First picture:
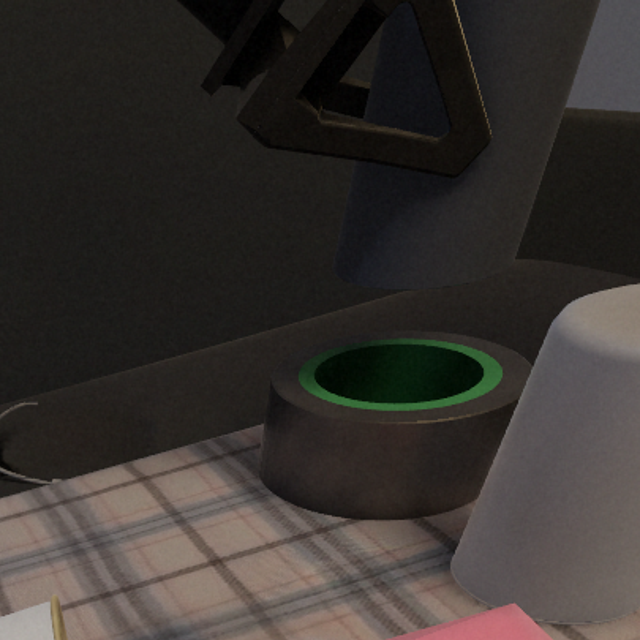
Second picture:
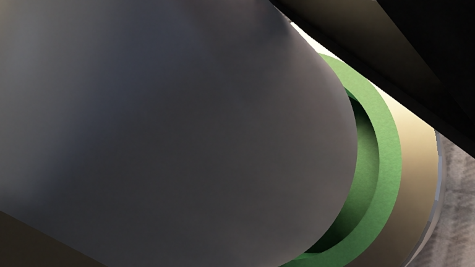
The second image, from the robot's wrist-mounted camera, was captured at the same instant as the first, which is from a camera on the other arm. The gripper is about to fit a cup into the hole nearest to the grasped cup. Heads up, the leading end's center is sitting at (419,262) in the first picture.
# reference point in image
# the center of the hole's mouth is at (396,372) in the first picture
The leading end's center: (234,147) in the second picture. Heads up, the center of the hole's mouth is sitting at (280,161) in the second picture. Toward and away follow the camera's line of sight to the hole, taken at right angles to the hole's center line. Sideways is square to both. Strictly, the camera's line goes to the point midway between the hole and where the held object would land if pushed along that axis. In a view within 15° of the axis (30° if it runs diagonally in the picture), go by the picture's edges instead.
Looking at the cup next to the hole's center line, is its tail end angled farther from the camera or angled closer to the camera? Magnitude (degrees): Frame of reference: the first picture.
closer, 1.1°
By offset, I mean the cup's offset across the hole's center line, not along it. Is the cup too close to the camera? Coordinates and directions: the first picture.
Yes.
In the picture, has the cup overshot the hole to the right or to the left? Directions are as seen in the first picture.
It has overshot to the left.
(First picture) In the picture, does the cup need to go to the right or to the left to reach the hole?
It needs to go to the right.
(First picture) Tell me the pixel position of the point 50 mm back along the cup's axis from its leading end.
(457,120)
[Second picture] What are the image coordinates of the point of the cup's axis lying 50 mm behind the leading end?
(127,114)
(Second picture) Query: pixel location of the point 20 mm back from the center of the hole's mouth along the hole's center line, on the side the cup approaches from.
(260,156)
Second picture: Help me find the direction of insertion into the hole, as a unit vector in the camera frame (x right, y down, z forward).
[0.43, 0.15, 0.89]
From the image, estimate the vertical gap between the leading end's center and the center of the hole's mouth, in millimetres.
48.4 mm
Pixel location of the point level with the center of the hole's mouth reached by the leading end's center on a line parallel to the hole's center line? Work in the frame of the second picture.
(288,162)
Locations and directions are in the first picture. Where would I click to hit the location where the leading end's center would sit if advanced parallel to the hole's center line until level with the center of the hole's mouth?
(389,373)
